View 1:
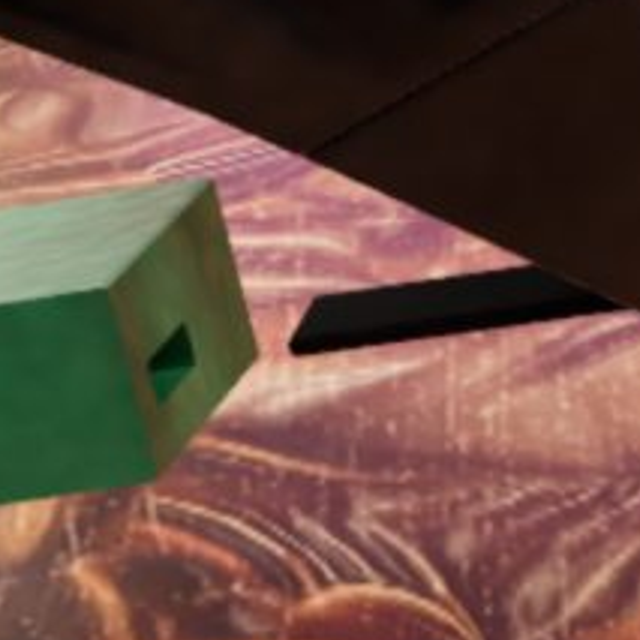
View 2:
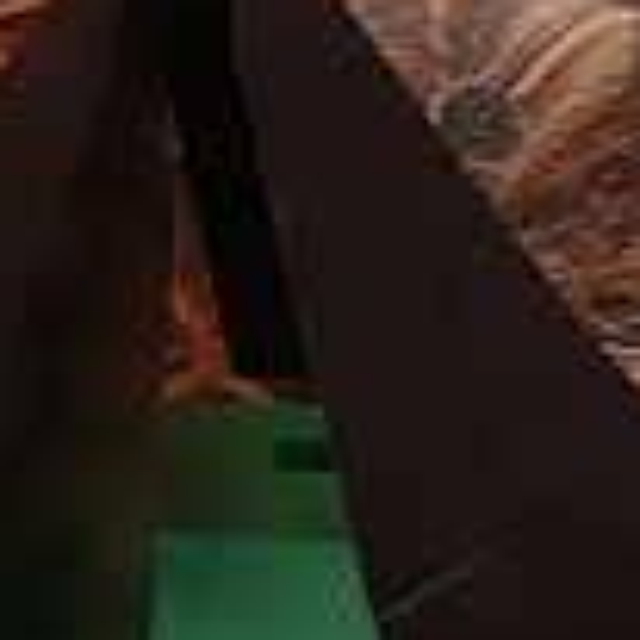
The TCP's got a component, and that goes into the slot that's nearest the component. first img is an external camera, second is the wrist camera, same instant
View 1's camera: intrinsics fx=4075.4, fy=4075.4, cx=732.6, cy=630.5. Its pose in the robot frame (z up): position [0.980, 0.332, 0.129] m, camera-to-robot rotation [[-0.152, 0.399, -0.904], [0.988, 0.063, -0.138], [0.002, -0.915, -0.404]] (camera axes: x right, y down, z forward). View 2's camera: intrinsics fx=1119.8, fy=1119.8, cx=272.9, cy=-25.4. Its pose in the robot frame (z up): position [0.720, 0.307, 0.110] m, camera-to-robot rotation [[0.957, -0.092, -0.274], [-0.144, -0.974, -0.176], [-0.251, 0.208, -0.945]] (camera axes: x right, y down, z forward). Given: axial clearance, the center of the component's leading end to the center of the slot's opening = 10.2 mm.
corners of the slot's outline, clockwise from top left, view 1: (184, 320), (196, 363), (158, 408), (146, 363)
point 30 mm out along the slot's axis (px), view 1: (541, 305)
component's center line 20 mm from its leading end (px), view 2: (241, 186)
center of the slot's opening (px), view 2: (329, 456)
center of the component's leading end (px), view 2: (280, 374)
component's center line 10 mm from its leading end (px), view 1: (423, 309)
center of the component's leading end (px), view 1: (301, 327)
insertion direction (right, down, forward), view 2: [0.19, 0.91, 0.37]
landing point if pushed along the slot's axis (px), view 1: (179, 346)
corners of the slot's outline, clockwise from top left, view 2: (279, 438), (388, 442), (382, 474), (270, 469)
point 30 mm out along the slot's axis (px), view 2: (265, 183)
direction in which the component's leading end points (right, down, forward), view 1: [-0.96, 0.12, 0.25]

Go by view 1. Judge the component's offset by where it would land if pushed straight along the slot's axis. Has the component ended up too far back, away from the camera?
Yes

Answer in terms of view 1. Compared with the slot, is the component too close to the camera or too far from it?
Too far
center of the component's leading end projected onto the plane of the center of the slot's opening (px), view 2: (301, 459)
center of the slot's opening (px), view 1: (171, 363)

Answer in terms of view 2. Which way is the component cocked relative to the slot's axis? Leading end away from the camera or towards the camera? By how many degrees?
away, 0.4 degrees
